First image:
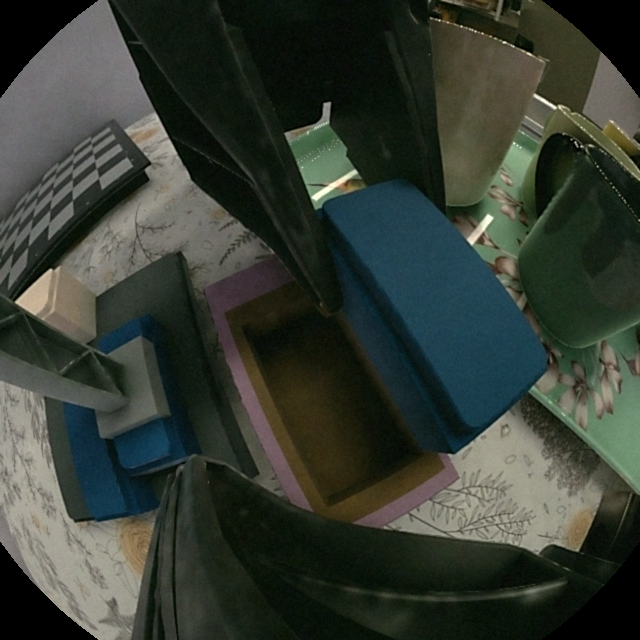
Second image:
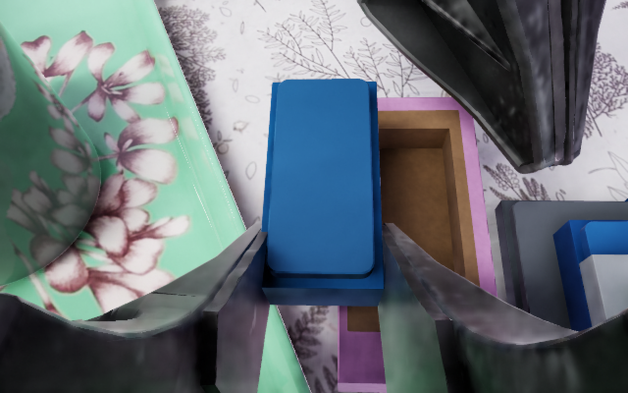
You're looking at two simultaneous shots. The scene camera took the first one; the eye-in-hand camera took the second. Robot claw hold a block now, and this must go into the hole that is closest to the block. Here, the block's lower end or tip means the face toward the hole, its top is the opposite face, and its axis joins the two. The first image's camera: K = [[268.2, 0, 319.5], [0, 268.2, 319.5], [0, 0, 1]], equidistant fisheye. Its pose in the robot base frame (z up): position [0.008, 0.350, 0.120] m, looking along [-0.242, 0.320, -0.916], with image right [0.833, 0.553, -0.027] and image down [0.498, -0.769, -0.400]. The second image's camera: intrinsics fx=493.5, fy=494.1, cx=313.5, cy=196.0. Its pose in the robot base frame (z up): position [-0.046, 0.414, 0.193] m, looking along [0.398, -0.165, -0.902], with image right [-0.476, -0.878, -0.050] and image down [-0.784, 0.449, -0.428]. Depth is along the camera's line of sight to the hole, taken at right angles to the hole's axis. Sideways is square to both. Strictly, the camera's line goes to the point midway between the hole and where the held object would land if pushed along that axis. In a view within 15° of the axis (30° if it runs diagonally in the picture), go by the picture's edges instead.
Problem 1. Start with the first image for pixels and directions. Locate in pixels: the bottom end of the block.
(409, 319)
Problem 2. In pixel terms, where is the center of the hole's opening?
(327, 391)
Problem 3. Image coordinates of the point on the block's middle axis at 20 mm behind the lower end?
(433, 282)
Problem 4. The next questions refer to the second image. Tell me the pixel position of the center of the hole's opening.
(408, 209)
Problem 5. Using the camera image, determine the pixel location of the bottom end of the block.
(324, 203)
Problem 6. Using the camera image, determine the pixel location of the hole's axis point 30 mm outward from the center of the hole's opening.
(421, 167)
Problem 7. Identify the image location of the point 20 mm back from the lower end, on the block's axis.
(322, 173)
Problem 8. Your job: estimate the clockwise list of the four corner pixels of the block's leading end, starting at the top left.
(278, 117), (372, 117), (378, 306), (266, 305)
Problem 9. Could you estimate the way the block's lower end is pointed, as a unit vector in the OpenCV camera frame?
[0.04, 0.42, 0.90]
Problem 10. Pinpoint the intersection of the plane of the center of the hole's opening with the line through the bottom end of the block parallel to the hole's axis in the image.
(325, 222)
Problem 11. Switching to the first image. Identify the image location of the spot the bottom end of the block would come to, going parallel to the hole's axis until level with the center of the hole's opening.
(396, 338)
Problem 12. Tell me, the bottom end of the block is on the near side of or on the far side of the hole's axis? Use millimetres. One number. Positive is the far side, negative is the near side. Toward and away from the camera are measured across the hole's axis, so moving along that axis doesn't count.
26.2
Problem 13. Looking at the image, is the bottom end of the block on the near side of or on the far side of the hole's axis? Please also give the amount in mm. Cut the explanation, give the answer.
Far side, 26.2 mm
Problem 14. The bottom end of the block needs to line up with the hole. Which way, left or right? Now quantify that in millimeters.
Left, 11.7 mm
